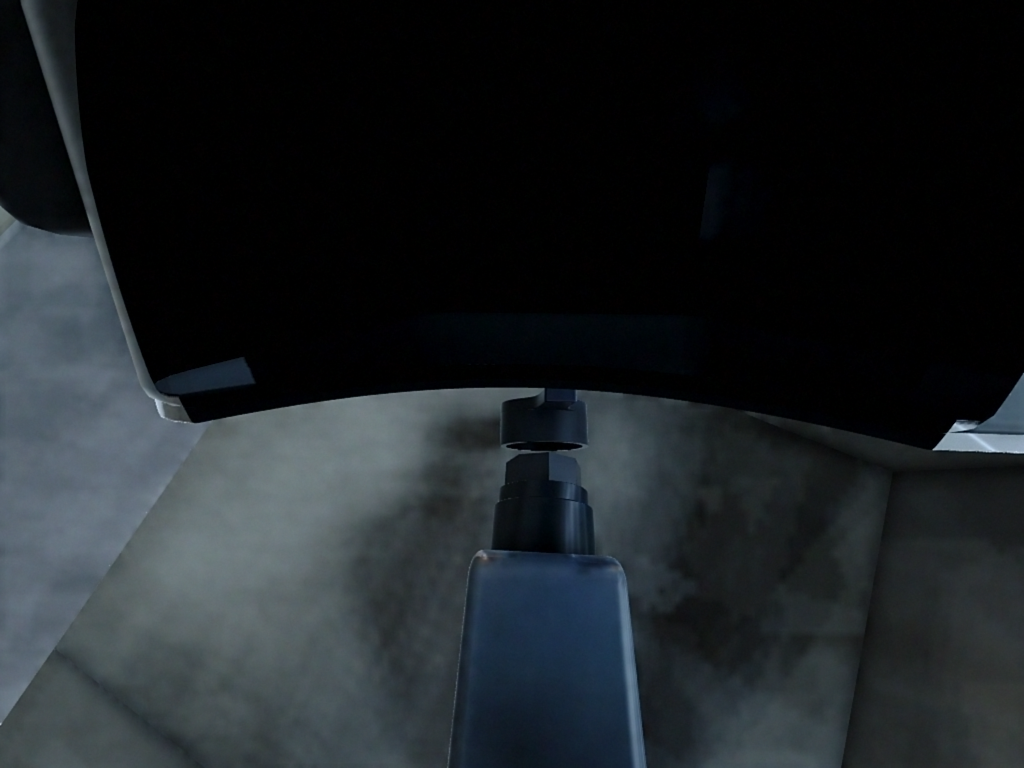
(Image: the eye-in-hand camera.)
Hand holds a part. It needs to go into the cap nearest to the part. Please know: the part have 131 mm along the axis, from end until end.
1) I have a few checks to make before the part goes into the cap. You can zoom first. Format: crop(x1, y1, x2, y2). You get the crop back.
crop(370, 368, 770, 768)
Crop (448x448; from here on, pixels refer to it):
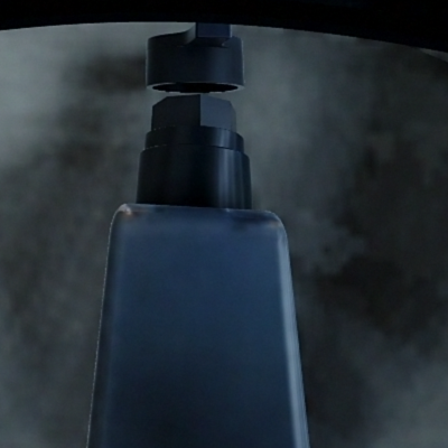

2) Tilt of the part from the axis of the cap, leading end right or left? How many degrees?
1 degree right

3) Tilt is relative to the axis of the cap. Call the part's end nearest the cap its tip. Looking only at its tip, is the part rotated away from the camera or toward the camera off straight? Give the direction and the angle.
Away from the camera, 15°

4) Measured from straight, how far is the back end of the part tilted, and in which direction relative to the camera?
15°, toward the camera

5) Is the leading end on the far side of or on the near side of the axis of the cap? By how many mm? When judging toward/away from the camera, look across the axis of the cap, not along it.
Unclear from this view: somewhere between 9 mm to the near side and 4 mm to the far side. A closer look or another angle would help.

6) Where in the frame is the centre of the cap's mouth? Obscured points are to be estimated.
(194, 88)

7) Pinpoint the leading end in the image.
(194, 109)

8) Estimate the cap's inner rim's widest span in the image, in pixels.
86

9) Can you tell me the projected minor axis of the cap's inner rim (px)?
10

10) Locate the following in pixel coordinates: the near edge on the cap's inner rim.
(194, 82)

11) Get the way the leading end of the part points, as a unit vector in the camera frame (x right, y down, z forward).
[0.05, -0.85, 0.53]

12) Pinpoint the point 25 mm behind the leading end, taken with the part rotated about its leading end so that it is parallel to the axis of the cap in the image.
(195, 199)

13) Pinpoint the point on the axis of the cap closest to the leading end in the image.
(195, 109)

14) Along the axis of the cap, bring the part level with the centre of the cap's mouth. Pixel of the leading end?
(193, 87)
